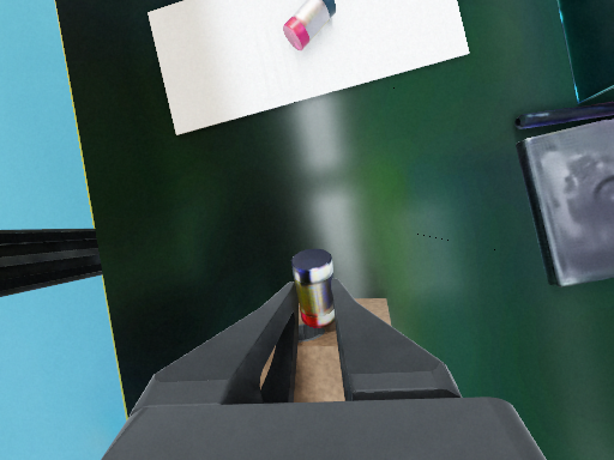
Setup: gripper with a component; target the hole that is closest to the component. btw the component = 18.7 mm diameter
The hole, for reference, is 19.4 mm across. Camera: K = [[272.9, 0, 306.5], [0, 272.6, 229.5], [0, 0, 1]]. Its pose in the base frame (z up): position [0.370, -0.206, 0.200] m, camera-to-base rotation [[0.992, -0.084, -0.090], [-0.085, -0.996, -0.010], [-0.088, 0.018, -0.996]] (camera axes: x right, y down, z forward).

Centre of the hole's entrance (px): (301, 332)
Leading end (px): (319, 314)
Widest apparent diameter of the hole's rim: 39 px
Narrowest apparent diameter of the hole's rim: 15 px
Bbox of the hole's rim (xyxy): [282, 325, 320, 340]
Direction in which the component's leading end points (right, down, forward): [0.13, 0.90, 0.43]
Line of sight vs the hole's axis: 69.0 deg
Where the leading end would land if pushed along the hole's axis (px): (320, 330)
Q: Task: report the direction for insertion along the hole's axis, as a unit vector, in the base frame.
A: [0.00, -1.00, 0.00]
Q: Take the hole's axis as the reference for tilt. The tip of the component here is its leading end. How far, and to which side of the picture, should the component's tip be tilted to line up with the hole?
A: 3.5° to the left
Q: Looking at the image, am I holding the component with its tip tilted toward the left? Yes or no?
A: No
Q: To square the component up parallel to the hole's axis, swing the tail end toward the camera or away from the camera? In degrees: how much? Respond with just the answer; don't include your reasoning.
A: 24.6 deg away
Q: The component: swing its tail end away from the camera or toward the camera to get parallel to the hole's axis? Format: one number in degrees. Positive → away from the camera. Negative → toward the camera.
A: 24.6
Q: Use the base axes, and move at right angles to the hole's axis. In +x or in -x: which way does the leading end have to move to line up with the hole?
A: -x
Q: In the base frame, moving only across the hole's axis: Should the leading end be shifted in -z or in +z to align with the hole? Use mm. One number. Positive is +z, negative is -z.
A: 1.3
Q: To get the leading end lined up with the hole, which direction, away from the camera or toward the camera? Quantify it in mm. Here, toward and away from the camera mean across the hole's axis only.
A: 0.2 mm toward
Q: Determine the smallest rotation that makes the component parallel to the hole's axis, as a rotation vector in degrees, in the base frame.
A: [-25, 0, -1]
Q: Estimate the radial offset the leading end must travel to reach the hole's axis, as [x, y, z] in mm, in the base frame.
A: [-9.8, 0.0, 1.3]
